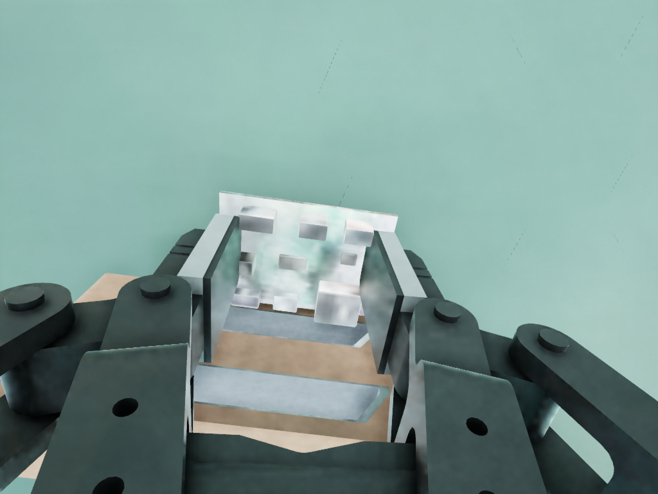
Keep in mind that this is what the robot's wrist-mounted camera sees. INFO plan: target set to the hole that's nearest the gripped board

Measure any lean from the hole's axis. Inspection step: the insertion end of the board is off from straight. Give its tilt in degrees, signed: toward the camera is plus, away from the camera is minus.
-3.1°
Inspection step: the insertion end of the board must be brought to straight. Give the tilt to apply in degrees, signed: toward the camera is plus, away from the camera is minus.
3.1°
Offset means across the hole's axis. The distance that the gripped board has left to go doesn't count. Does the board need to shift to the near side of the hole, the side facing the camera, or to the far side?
near
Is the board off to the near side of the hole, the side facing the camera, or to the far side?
far
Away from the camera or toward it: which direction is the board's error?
Away from the camera.
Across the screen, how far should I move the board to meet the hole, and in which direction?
2.2 mm to the left
